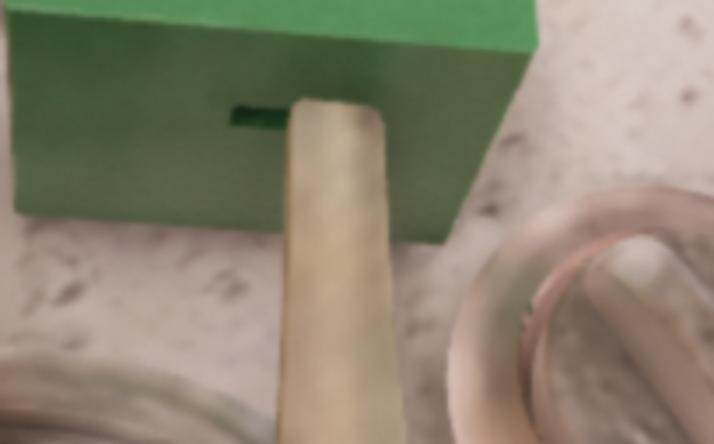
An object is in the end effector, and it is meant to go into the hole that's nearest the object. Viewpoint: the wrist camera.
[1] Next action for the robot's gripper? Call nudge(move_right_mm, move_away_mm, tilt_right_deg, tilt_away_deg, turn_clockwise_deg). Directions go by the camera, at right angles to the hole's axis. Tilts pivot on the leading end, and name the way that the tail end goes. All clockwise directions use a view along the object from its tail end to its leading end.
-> nudge(-5.6, 7.0, 0, 8, -1)
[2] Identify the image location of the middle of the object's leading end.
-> x=334, y=110
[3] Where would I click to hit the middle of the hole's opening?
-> x=285, y=119
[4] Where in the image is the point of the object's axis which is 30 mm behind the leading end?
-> x=331, y=359
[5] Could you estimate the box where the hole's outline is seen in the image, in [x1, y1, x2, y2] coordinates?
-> [229, 105, 342, 134]
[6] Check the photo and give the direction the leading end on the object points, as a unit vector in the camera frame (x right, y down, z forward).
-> [0.01, -0.73, 0.68]
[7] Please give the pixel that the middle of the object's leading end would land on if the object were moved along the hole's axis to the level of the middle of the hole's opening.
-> x=335, y=93
